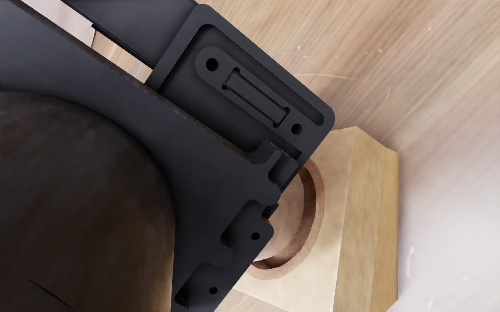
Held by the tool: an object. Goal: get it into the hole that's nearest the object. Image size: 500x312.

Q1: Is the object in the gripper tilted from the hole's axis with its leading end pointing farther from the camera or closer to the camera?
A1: farther
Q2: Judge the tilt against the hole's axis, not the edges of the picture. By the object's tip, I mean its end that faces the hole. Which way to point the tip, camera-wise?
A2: Toward the camera.
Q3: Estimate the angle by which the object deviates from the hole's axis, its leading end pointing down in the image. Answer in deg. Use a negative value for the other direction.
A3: -1
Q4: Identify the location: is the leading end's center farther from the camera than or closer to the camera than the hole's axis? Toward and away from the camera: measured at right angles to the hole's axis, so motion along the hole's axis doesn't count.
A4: farther
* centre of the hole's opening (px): [271, 210]
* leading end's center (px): [254, 203]
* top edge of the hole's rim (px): [289, 157]
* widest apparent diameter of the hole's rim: 115 px
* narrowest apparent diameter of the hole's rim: 76 px
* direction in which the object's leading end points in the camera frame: [0.55, 0.29, 0.79]
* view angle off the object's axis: 34 degrees
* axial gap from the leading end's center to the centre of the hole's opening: 0.0122 m
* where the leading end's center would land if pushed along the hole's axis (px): [267, 208]
